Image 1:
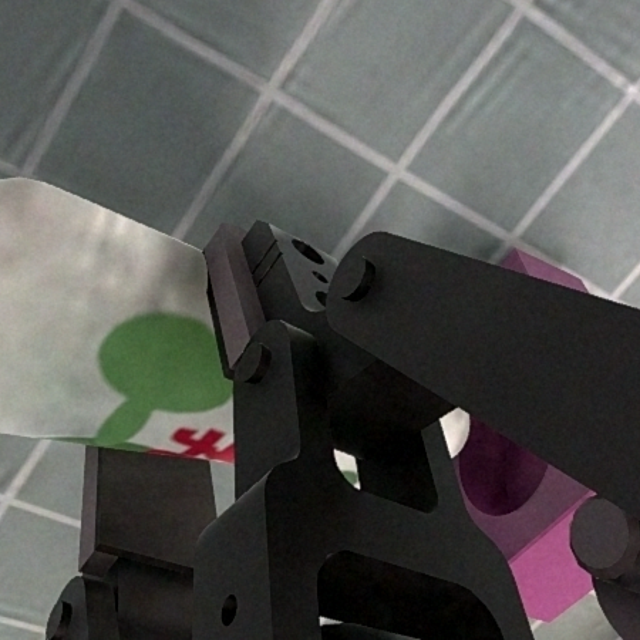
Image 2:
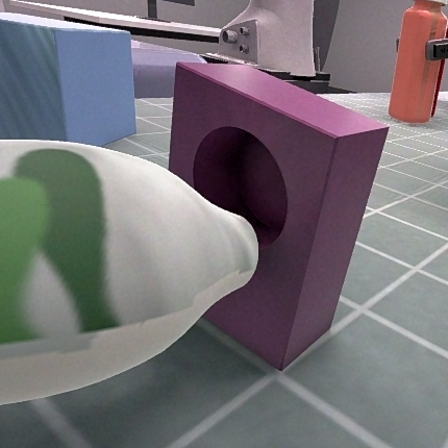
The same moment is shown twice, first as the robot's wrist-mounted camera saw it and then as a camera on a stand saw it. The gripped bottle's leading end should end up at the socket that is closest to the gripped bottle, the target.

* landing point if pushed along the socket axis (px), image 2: (259, 240)
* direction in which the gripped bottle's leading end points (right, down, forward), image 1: [0.74, 0.33, 0.58]
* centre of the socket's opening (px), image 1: (502, 443)
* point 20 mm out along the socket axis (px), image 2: (160, 213)
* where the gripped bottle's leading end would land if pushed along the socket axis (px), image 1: (467, 434)
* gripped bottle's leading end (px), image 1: (442, 425)
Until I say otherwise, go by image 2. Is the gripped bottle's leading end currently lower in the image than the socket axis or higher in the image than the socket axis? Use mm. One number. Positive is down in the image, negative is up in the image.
13.3
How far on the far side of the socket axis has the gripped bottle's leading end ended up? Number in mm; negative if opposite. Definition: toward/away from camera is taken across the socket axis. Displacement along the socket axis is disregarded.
-0.6
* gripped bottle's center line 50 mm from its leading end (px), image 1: (283, 380)
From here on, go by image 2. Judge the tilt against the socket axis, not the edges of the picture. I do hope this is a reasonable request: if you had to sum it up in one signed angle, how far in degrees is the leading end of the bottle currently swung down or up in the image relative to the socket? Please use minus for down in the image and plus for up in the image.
-17°
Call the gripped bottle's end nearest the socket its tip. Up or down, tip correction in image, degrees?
Up 17°
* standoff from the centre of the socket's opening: 7.6 mm
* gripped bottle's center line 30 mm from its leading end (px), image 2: (86, 262)
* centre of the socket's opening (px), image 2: (237, 190)
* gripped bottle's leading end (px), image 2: (235, 251)
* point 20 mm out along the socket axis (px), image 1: (429, 417)
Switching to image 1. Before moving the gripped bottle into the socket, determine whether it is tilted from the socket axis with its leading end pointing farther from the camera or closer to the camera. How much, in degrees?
farther, 17°
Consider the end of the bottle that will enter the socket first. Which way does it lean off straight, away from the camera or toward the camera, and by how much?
Away from the camera, 17°
